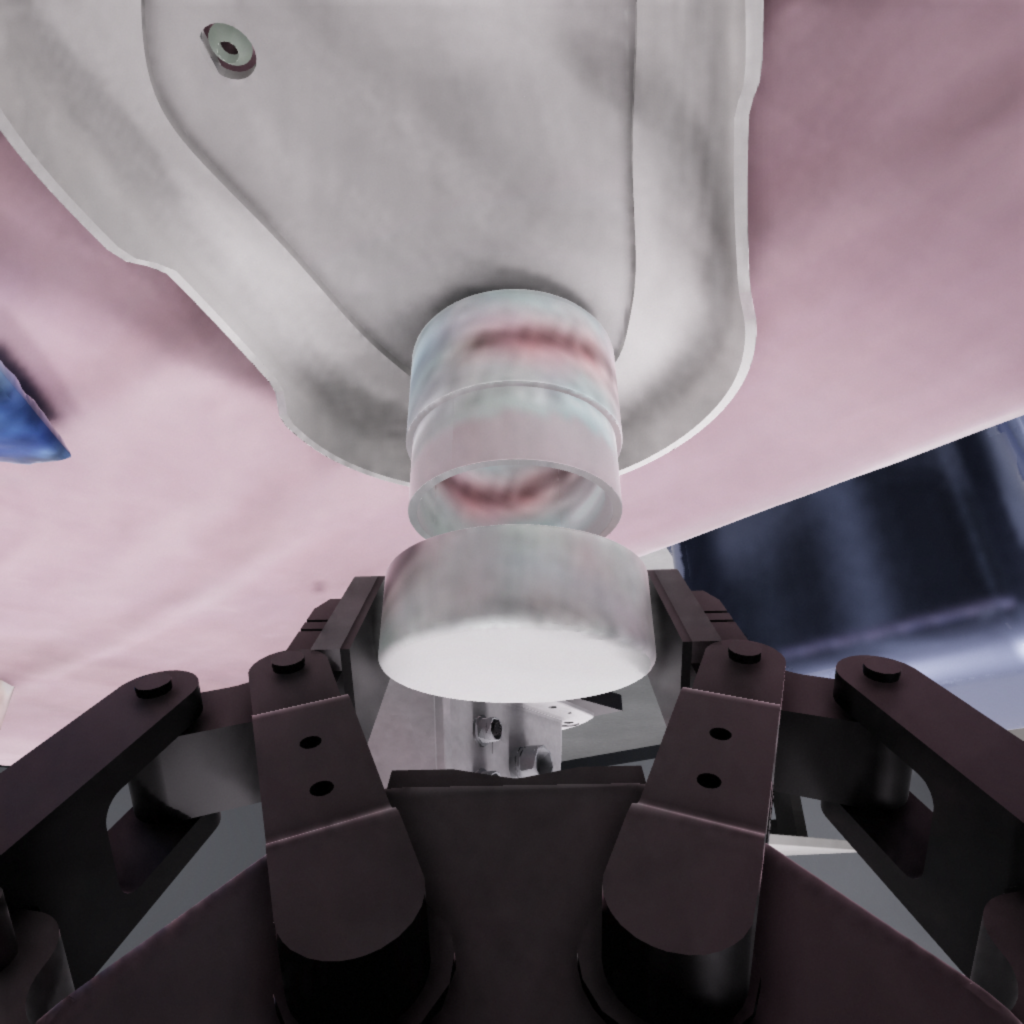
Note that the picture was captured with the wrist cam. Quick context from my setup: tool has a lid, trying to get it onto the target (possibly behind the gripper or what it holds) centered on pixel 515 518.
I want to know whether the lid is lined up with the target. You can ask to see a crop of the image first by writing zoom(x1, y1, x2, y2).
zoom(260, 330, 720, 790)
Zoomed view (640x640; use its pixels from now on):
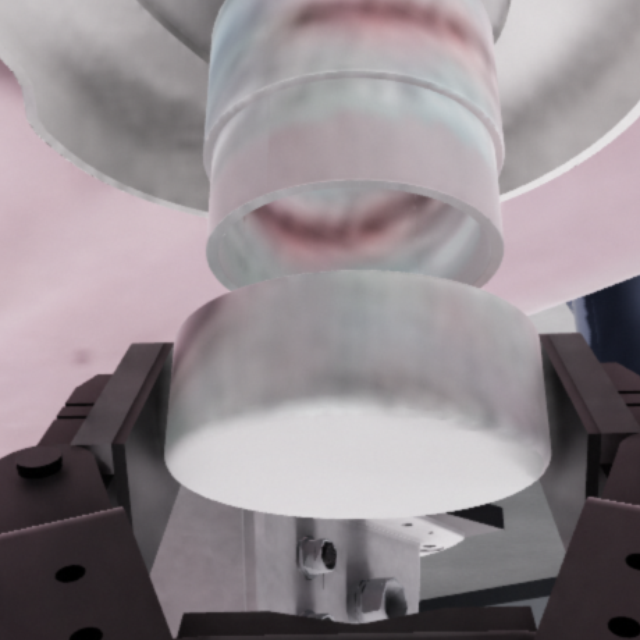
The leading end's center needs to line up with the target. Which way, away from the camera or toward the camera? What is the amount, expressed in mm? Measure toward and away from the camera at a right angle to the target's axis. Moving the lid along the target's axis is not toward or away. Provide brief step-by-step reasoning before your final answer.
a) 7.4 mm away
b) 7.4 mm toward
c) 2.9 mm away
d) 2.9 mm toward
Leading end at (356, 352), target at (354, 261)
Gap along the axis ≈ 12.0 mm
Pushed straight on, it lands at (355, 283)
Its miss has a component of 21.6 px away from the camera
Scale that way ≈ 2.93 px/mm
Offset = 21.6 / 2.93 = 7.4 mm
Final answer: b
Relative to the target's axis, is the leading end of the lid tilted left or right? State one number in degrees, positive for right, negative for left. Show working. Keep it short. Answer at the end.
Leading end at (356, 352)
10 mm back along its center line: (357, 414)
If it were straight, that would be at (357, 414)
The difference has a component of 0.5 px left
At about 6.71 px/mm, that's 0.5 / 6.71 = 0.1 mm
Its rear end leans asin(0.1 / 10) = 1° that way, so its leading end points right
Final answer: +1
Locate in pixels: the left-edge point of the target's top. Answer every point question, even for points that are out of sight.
(205, 263)
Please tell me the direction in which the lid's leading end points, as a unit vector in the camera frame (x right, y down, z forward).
[0.00, -0.88, 0.48]
